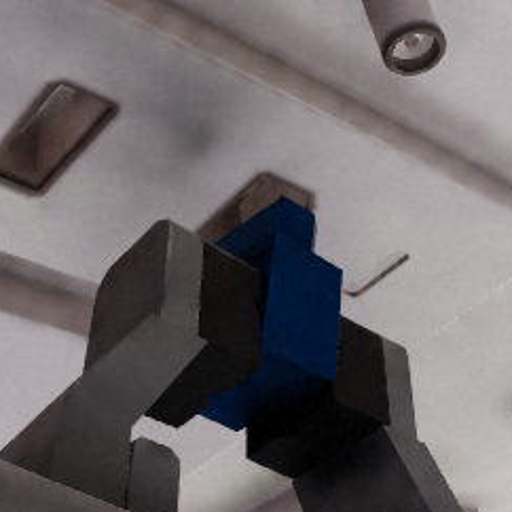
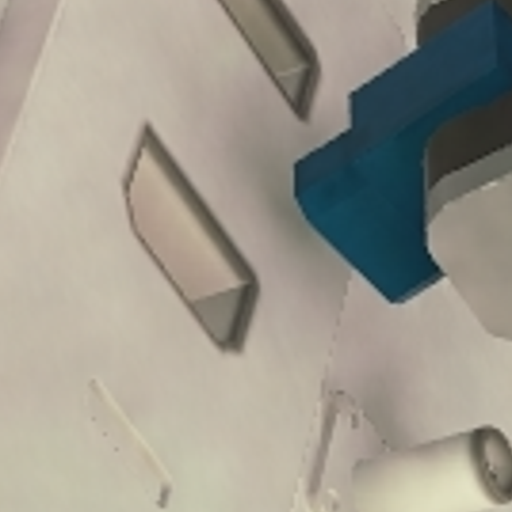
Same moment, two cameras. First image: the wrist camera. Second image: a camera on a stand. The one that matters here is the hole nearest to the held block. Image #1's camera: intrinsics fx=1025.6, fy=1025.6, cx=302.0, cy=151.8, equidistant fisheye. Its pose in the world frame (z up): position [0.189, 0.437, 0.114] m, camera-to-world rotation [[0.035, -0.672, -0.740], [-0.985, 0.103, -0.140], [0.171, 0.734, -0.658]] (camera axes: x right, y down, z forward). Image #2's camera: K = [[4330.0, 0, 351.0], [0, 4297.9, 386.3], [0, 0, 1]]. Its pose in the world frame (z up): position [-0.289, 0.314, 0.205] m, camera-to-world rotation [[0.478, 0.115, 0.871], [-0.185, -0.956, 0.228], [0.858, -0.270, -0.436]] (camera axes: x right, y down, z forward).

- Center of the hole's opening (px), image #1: (251, 225)
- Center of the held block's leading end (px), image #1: (267, 233)
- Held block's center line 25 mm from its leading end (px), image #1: (247, 387)
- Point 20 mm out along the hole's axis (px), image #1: (270, 331)
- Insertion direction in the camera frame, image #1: [-0.17, -0.73, 0.66]
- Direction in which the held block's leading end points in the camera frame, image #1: [0.08, -0.74, 0.66]
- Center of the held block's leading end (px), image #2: (348, 240)
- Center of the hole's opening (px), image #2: (190, 246)
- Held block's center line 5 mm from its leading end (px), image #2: (388, 213)
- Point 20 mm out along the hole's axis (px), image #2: (370, 186)
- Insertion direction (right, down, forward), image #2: [-0.86, 0.27, 0.44]
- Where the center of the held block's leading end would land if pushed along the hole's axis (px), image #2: (252, 271)
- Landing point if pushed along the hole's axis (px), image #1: (256, 175)

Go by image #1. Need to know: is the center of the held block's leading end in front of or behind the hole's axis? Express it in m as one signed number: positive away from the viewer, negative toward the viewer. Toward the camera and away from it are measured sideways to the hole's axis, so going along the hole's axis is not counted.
-0.0116

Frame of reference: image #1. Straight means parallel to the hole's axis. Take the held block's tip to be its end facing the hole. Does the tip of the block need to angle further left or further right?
Further left

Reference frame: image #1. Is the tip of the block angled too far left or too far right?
Too far right

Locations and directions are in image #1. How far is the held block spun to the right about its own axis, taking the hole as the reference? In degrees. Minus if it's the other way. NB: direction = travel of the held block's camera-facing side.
-1.4

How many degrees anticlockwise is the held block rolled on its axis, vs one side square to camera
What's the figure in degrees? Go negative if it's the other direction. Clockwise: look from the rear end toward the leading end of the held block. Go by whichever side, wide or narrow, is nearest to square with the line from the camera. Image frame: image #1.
-33.9

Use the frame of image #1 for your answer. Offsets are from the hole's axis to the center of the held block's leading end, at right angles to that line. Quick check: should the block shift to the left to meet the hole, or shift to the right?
It should shift to the left.

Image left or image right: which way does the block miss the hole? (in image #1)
Image right

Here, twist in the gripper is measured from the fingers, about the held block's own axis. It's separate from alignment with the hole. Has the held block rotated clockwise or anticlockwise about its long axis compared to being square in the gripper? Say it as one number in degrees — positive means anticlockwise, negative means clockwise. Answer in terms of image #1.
0.0
